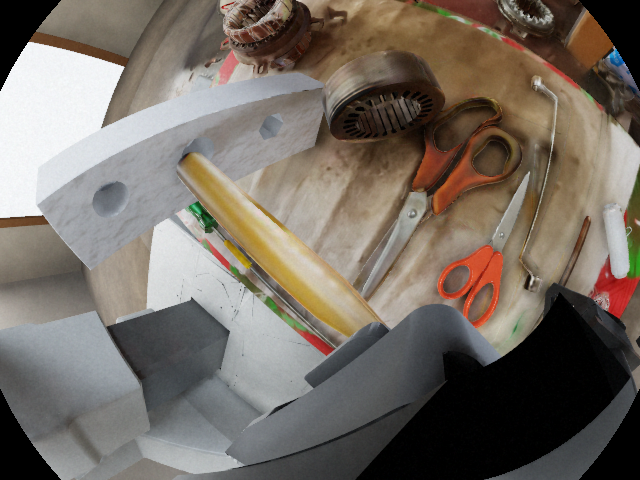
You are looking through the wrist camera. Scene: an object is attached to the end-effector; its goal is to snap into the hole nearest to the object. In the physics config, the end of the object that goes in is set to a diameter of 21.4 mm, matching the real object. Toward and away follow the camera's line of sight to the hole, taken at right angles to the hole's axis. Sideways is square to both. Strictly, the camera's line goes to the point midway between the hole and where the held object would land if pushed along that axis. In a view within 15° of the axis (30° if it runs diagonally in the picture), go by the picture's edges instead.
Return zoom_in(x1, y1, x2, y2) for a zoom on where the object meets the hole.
zoom_in(80, 100, 260, 280)
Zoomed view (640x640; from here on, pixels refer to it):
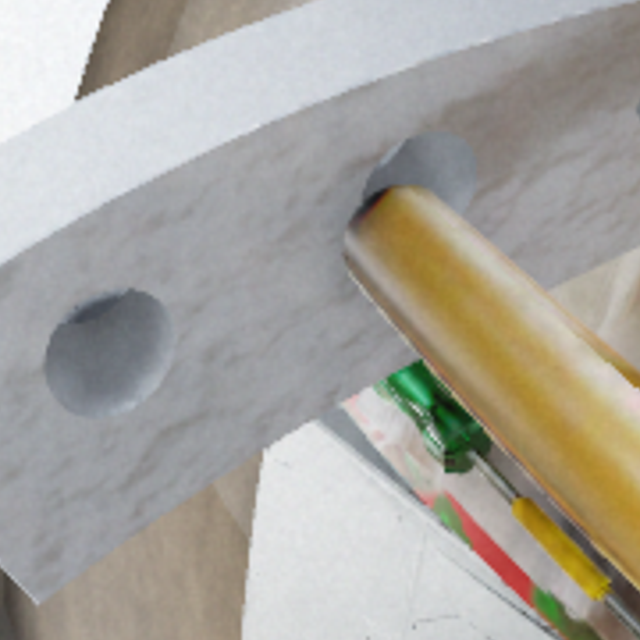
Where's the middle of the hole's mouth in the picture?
[420, 193]
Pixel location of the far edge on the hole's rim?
[451, 229]
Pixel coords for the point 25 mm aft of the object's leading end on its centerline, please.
[453, 300]
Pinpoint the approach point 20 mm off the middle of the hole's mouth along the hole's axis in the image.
[469, 244]
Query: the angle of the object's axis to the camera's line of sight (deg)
41.9
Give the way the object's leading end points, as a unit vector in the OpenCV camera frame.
[-0.73, -0.64, 0.23]
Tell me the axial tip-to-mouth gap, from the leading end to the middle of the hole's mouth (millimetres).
7.0
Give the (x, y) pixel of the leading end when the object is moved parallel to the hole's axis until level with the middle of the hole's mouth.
[370, 210]
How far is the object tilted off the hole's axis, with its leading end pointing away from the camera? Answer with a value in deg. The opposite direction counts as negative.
-1.3
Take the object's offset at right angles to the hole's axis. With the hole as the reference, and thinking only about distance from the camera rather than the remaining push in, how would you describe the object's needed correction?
Further from the camera
